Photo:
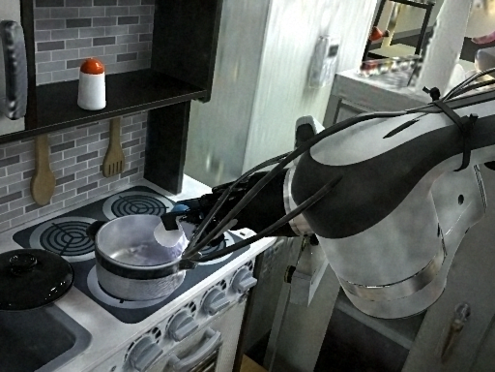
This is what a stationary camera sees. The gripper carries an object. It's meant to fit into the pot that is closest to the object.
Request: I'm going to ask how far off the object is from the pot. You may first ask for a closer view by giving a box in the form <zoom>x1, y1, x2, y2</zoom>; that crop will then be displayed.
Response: <zoom>40, 110, 300, 370</zoom>
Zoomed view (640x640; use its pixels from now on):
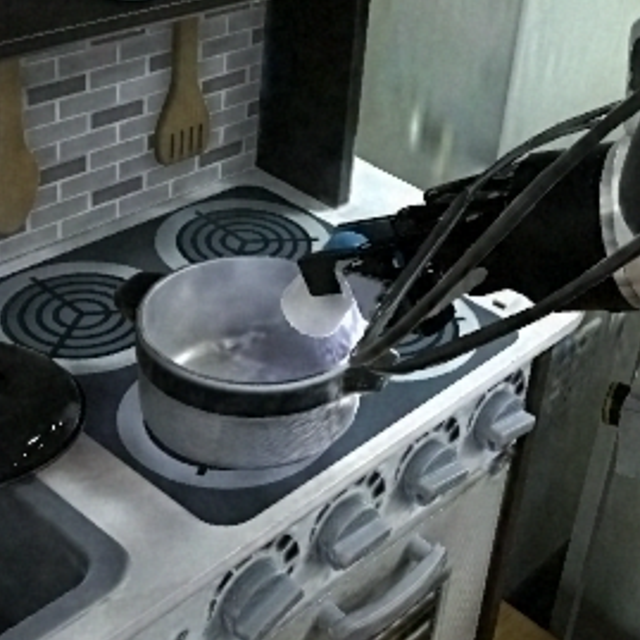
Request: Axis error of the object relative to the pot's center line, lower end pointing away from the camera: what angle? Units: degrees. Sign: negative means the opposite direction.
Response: 16
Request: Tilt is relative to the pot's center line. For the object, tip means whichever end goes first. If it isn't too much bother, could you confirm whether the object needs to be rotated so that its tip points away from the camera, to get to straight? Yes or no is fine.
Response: No
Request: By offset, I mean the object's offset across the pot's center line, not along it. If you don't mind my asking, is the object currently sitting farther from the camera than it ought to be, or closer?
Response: closer
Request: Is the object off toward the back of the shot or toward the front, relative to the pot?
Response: Toward the front
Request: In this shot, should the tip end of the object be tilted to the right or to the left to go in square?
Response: It should be tilted to the right.
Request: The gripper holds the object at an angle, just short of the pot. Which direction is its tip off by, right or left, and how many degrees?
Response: Left, 21 degrees
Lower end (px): x=309, y=312
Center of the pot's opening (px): x=256, y=314
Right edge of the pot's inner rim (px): x=365, y=321
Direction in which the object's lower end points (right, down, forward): [-0.52, 0.63, 0.57]
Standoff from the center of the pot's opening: 8.4 mm
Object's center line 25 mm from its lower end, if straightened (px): x=313, y=272
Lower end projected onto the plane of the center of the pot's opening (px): x=308, y=325
